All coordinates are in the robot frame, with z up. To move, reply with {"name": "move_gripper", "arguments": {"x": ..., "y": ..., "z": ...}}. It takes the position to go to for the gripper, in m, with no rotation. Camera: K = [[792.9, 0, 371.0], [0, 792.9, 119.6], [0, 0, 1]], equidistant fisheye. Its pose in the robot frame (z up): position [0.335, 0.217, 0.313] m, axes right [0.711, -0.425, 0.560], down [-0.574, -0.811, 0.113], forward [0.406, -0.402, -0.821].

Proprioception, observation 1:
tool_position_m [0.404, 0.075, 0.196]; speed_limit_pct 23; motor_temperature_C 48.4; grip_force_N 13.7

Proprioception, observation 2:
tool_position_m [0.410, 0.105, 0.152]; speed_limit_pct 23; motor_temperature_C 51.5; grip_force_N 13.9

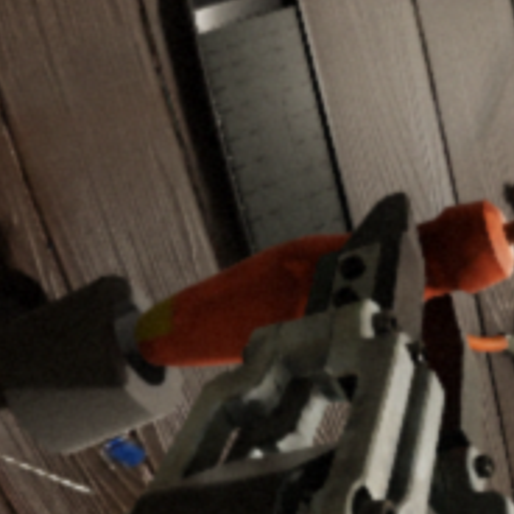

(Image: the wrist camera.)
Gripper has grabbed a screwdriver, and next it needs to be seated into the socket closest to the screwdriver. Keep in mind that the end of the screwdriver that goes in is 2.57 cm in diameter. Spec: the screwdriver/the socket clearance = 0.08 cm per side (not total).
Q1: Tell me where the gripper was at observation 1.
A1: [0.404, 0.075, 0.196]

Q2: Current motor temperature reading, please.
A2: 51.5 C

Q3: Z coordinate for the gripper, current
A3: 0.152 m
